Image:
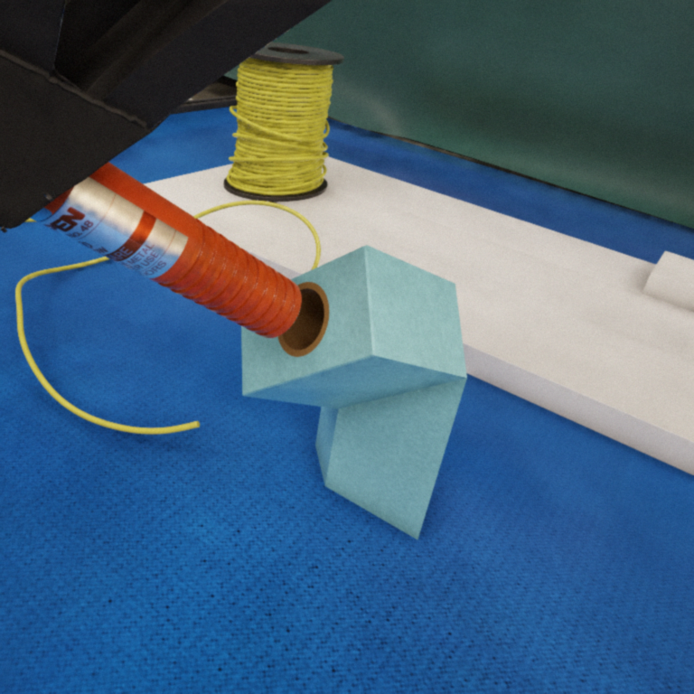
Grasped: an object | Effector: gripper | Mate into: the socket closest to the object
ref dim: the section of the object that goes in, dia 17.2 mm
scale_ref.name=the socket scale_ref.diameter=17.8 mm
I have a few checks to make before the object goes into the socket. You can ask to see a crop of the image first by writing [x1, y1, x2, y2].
[0, 80, 410, 490]
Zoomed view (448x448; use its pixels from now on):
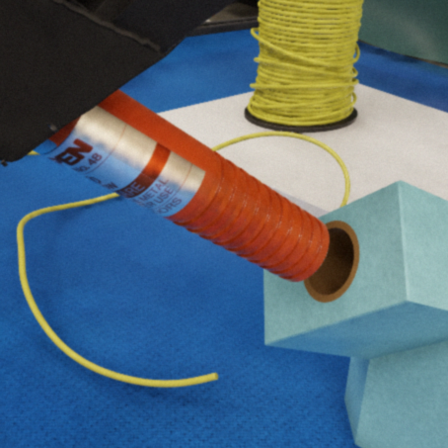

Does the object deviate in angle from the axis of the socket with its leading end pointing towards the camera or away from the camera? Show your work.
If it were straight, the object would be seen about 51° from end-on
It's seen about 48° from end-on
Its tail end leans 51 - 48 = 3° towards the camera, so its leading end points away from the camera
Answer: away

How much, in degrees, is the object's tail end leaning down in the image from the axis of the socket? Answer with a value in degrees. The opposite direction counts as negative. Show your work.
Leading end at (304, 251)
50 mm back along its center line: (132, 151)
If it were straight, that would be at (107, 196)
The difference has a component of 49.7 px up in the image
At about 5.25 px/mm, that's 49.7 / 5.25 = 9.5 mm
Its tail end leans asin(9.5 / 50) = 11° that way, so its leading end points down in the image
Answer: -11

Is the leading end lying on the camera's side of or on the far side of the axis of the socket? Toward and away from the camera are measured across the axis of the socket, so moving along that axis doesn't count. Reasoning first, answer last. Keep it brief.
Leading end at (304, 251), socket at (329, 261)
Gap along the axis ≈ 10.8 mm
Pushed straight in, it lands at (336, 259)
Its miss has a component of 6.0 px towards the camera
Scale that way ≈ 2.56 px/mm
Offset = 6.0 / 2.56 = 2.3 mm
Answer: camera's side
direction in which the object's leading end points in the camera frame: [0.57, 0.33, 0.75]
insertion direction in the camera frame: [0.68, 0.17, 0.72]
